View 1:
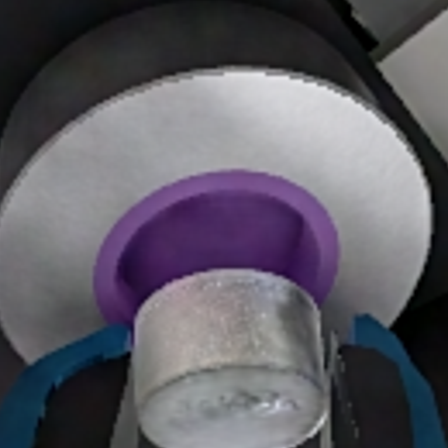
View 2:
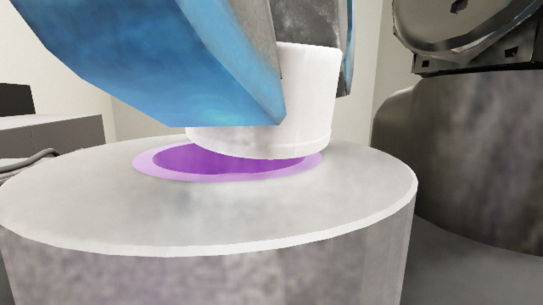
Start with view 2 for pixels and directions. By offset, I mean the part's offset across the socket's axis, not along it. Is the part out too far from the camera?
No

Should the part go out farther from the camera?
Yes

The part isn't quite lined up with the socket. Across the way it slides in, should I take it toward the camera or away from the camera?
away

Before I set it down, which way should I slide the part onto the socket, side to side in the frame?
Left

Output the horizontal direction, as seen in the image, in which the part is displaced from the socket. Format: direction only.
right

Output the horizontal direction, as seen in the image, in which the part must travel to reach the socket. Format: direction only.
left

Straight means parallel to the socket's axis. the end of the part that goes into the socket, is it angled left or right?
left

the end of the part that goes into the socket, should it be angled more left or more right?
right

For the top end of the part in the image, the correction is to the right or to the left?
left

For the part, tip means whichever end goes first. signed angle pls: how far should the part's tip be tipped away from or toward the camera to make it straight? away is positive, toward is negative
-10.9°
